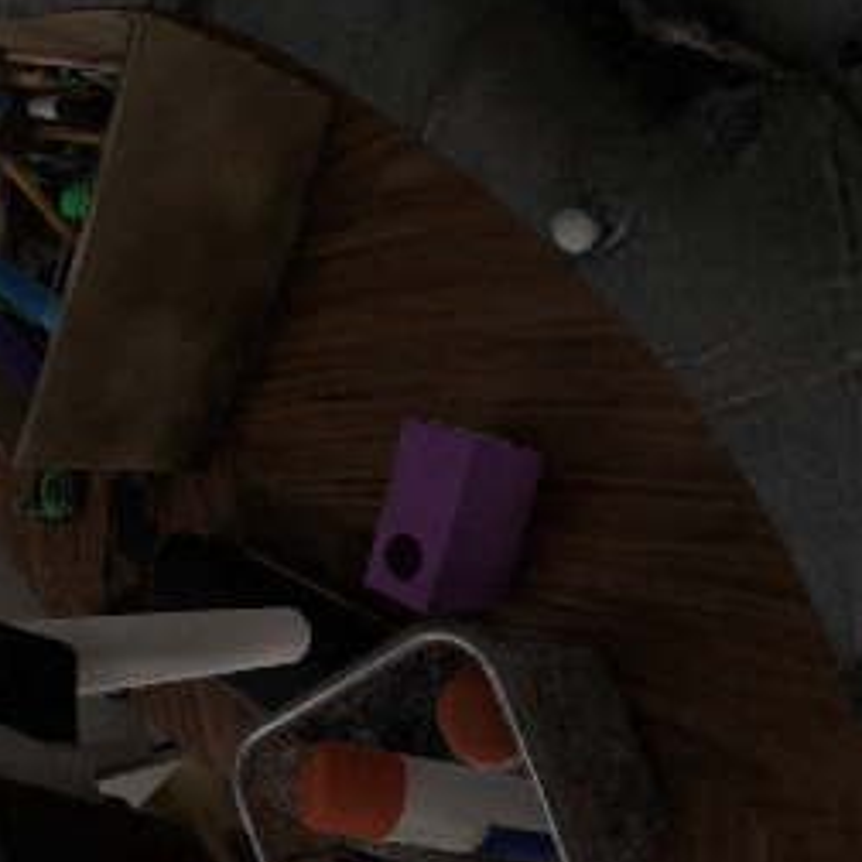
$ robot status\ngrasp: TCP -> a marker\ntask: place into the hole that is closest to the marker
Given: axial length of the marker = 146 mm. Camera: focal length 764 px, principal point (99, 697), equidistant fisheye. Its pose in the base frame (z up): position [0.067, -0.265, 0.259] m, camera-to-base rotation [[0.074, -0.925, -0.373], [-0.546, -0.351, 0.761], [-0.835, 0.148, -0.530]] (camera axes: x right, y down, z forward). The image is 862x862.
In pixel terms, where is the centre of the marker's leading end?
(290, 634)
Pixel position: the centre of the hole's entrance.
(403, 557)
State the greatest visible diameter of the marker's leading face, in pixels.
55 px
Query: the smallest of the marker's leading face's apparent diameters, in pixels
43 px
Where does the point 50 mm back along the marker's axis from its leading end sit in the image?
(140, 649)
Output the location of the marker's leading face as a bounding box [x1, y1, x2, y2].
[269, 607, 312, 661]
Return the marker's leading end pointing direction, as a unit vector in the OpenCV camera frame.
[0.78, -0.12, 0.61]
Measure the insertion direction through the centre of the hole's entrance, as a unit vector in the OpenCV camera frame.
[0.83, -0.15, 0.53]
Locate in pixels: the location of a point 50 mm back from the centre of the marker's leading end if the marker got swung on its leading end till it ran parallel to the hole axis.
(127, 657)
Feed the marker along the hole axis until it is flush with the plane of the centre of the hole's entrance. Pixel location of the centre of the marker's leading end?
(429, 615)
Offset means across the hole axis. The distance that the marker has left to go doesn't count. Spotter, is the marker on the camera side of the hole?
Yes
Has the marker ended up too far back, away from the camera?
No
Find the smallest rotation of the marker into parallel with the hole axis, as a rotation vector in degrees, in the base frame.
[-5, -3, 0]
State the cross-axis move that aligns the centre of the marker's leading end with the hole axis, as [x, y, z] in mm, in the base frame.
[15.2, 13.9, 0.0]
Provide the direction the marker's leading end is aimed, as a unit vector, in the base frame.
[-0.06, 0.08, -1.00]
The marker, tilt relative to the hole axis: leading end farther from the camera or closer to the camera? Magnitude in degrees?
farther, 5°
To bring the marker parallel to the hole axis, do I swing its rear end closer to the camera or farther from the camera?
farther
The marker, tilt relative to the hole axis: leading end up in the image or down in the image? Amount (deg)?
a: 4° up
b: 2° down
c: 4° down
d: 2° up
b
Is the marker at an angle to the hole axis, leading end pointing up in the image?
no
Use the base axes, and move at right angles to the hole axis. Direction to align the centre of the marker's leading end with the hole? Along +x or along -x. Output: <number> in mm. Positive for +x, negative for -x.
+15.2
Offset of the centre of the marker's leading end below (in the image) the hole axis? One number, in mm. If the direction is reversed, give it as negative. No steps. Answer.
+18.9
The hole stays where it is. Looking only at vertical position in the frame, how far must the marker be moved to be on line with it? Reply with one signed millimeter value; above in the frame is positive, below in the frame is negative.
+18.9 mm
